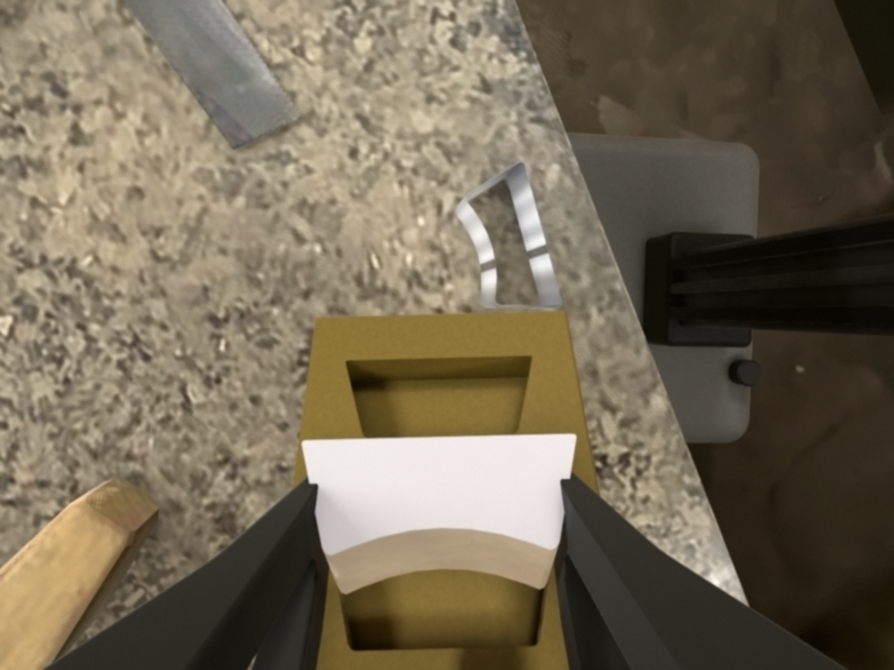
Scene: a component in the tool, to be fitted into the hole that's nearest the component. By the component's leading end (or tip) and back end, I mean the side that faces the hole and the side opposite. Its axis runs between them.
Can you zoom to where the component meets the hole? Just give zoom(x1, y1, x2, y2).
zoom(220, 250, 640, 670)
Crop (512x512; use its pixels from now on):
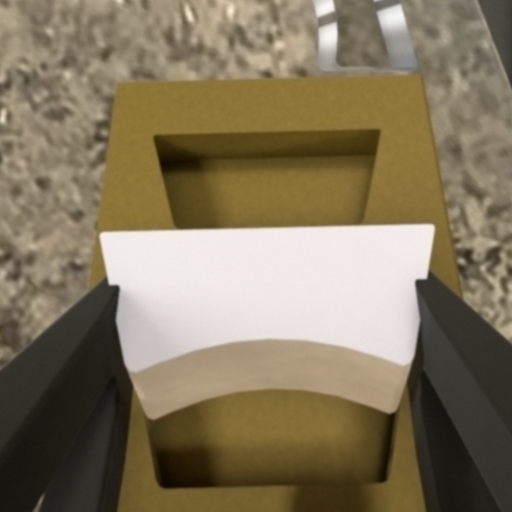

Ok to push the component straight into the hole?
Yes. It's lined up and straight, so guide it straight in.

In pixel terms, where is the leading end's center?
(270, 348)

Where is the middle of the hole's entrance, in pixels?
(272, 410)

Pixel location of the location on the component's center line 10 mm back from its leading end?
(269, 319)

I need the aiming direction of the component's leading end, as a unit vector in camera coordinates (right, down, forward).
[0.01, 0.65, 0.76]

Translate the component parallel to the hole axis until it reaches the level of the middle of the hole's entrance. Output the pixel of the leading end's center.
(273, 405)

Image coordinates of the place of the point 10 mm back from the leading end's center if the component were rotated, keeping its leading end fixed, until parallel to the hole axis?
(269, 321)
